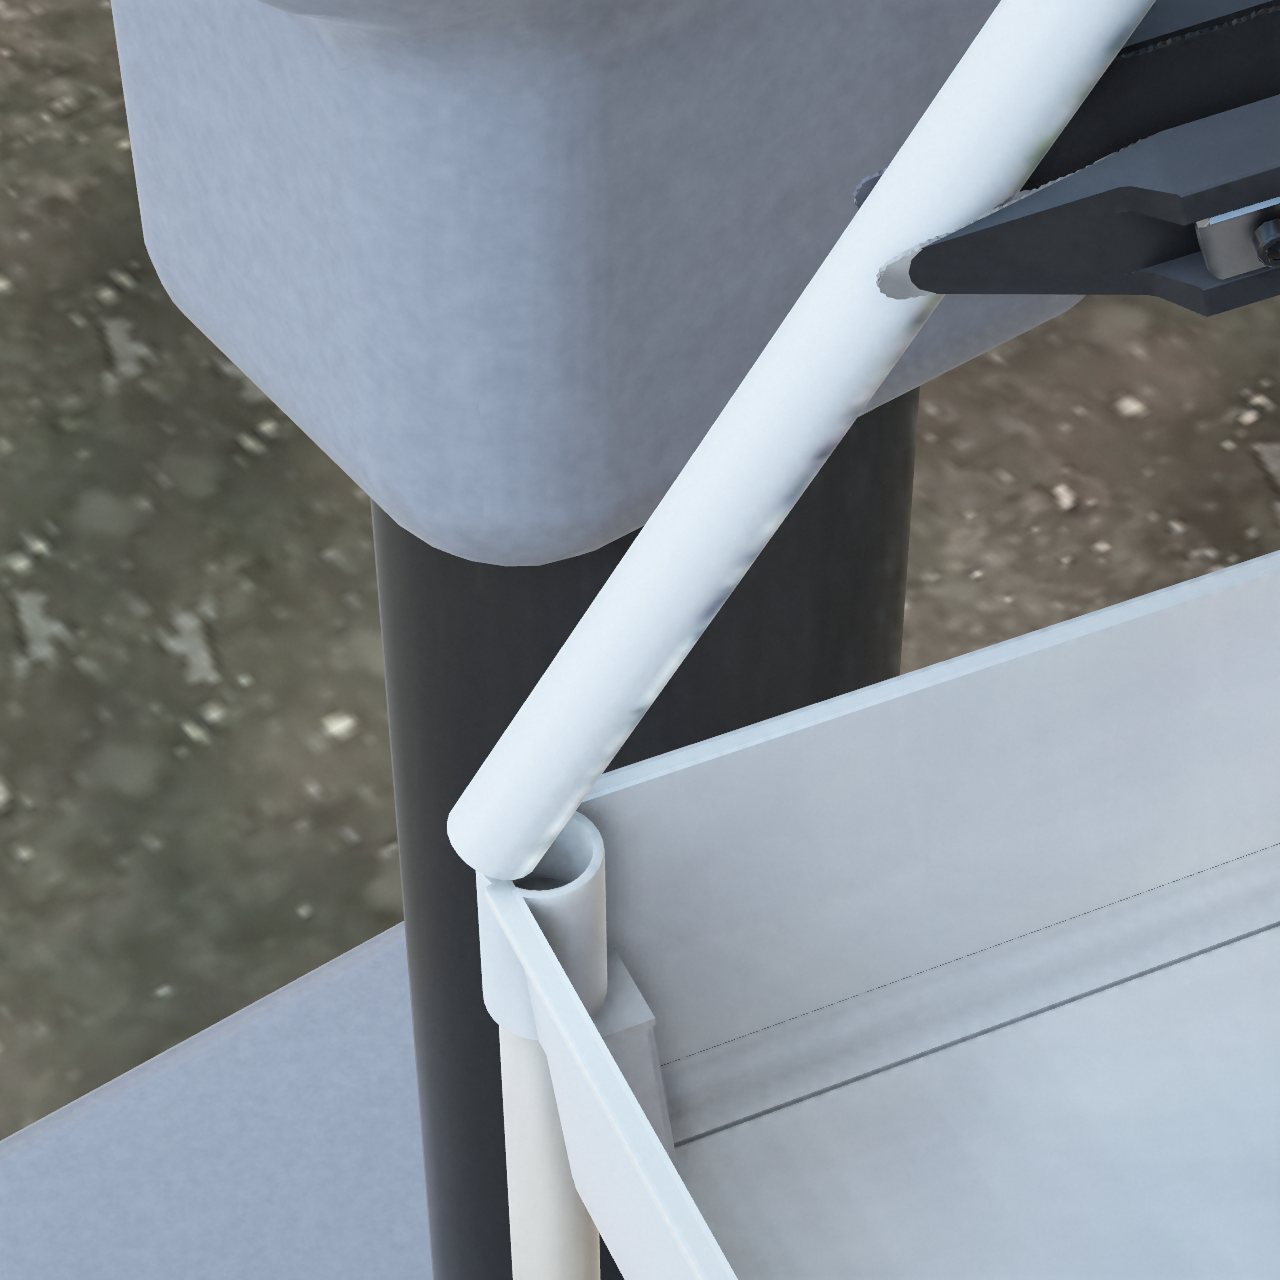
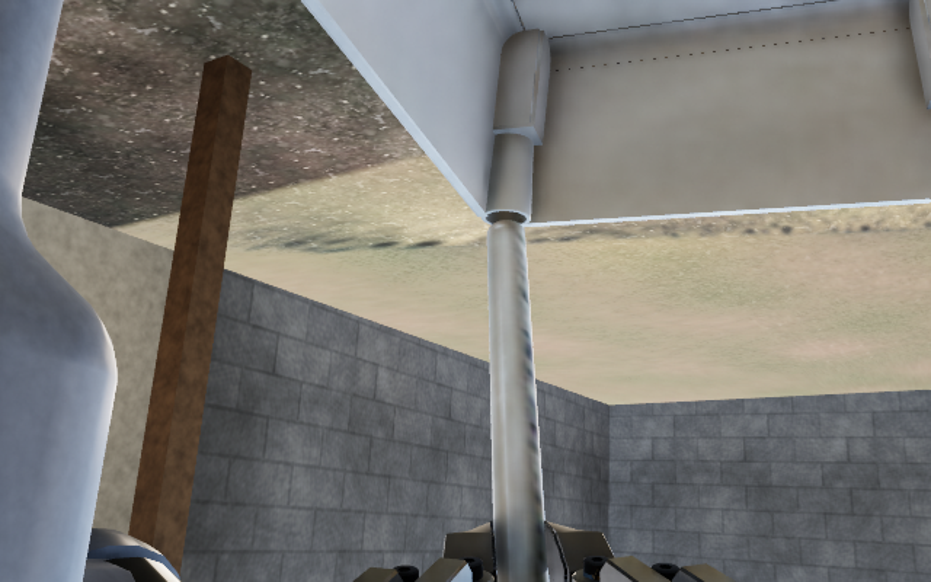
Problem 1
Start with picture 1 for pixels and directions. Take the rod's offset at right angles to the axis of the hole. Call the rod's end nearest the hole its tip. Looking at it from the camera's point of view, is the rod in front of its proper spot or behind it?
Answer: front

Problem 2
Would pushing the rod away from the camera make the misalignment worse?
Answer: No

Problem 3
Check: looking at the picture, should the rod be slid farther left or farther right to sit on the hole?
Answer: Farther right

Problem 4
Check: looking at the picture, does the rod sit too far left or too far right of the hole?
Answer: Too far left

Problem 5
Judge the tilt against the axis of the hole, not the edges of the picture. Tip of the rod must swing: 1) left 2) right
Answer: 2

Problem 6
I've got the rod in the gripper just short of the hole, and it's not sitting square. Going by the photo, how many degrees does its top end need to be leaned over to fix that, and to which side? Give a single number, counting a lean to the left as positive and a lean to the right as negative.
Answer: 27°

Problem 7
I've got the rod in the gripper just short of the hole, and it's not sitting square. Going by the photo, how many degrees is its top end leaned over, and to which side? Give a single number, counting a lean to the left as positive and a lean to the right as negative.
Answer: -27°
